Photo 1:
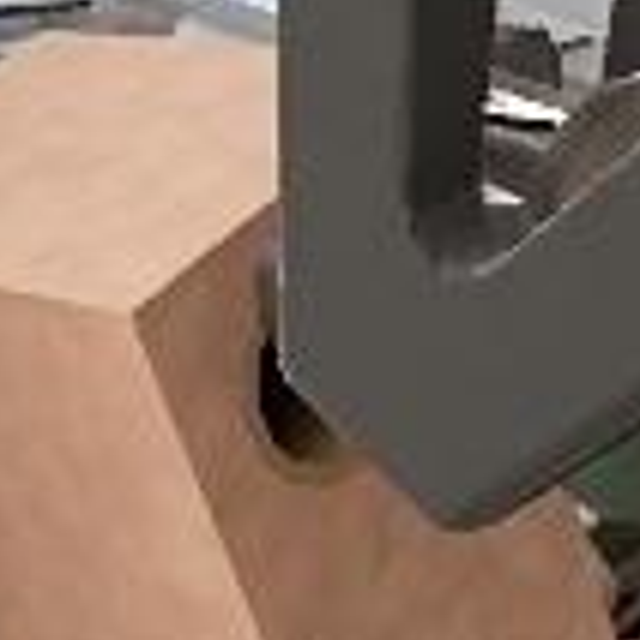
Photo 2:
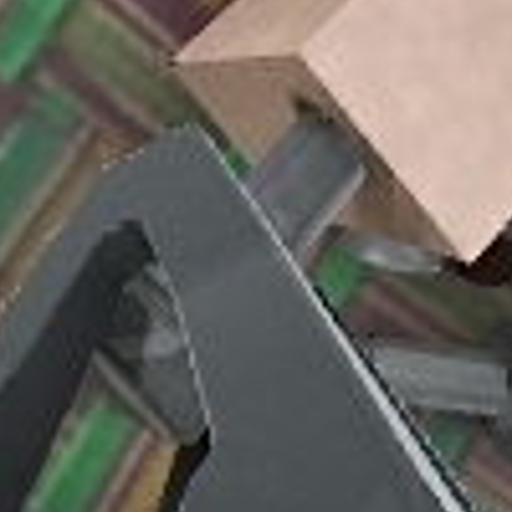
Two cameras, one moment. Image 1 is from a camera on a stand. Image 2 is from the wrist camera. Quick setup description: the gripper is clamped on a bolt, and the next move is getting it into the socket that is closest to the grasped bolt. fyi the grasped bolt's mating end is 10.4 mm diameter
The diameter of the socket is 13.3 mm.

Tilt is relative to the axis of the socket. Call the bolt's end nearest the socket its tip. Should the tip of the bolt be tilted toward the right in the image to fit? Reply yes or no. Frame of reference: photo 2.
yes

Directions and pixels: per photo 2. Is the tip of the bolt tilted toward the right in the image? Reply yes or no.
no

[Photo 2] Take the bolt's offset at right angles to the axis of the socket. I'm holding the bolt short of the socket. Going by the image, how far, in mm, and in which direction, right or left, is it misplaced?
0.9 mm, right

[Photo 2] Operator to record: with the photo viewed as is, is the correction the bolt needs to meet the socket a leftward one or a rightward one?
Leftward

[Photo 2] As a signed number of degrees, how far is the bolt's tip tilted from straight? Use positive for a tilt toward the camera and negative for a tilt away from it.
-4°

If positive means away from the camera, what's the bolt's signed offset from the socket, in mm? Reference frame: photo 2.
-7.6 mm
